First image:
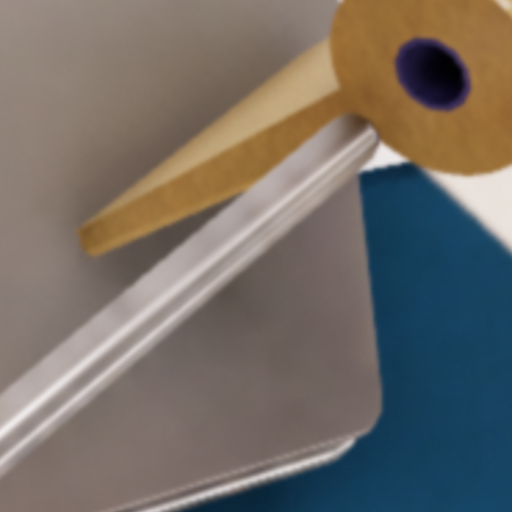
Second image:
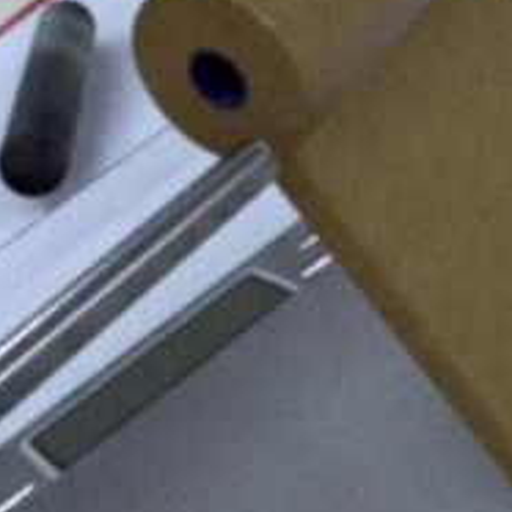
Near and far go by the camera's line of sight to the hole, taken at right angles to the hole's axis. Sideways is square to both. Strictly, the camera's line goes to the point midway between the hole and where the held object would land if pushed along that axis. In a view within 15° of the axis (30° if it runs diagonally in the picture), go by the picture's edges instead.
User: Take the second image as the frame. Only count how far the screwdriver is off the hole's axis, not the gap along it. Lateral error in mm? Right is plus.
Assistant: 7.3 mm
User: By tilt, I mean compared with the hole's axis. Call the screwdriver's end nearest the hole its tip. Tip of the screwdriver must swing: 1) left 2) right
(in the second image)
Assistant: 1
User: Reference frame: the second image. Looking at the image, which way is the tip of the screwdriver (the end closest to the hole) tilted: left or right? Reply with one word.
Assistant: right
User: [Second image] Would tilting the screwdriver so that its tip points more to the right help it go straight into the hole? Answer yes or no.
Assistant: no
